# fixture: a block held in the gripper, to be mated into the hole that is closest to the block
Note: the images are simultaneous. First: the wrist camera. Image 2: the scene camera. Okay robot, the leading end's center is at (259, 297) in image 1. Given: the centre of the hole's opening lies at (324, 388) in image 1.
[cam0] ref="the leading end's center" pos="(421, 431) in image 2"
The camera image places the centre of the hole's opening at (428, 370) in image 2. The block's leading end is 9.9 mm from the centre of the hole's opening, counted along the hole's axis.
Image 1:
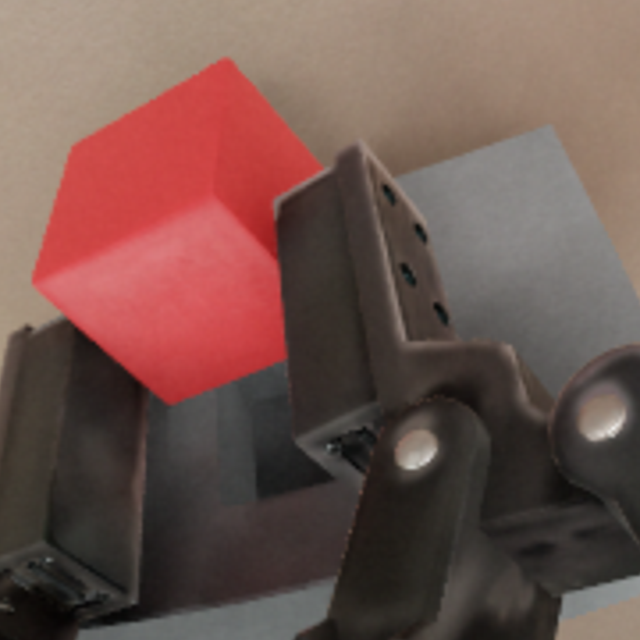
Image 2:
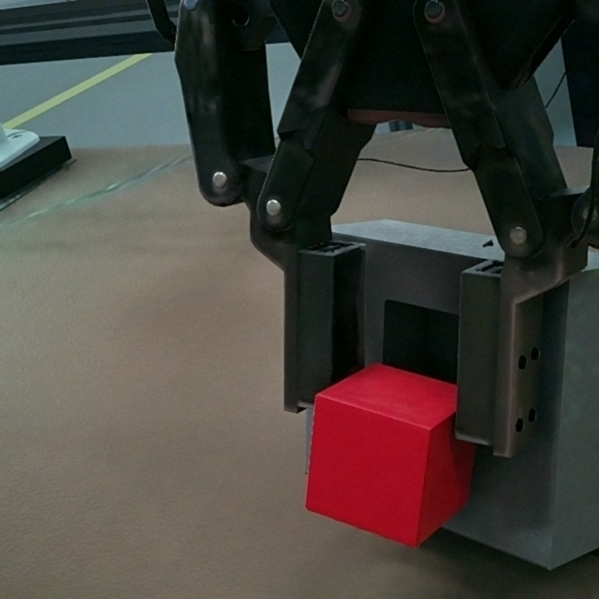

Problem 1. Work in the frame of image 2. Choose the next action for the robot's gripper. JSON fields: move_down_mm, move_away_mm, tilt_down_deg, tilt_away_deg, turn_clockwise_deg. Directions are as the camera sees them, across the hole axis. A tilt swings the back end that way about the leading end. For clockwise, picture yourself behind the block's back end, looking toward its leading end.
{"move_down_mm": -16.7, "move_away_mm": -0.1, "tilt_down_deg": -9, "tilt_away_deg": 14, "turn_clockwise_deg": -6}

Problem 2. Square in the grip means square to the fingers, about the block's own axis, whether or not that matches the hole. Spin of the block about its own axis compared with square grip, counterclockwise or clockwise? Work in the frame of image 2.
Clockwise
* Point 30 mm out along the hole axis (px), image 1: (267, 268)
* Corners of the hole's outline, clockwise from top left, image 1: (213, 336), (413, 277), (457, 446), (220, 508)
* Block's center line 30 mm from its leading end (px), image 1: (150, 185)
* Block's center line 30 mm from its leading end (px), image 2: (372, 465)
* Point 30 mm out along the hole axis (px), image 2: (357, 388)
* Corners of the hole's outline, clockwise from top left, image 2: (384, 298), (481, 320), (474, 446), (380, 416)
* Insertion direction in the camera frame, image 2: [0.74, -0.12, 0.67]
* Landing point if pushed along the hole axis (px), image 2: (443, 425)
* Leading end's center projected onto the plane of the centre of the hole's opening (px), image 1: (277, 333)

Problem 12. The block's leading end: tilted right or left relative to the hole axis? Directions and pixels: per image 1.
Right

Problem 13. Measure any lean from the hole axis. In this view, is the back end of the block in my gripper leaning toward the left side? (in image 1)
Yes
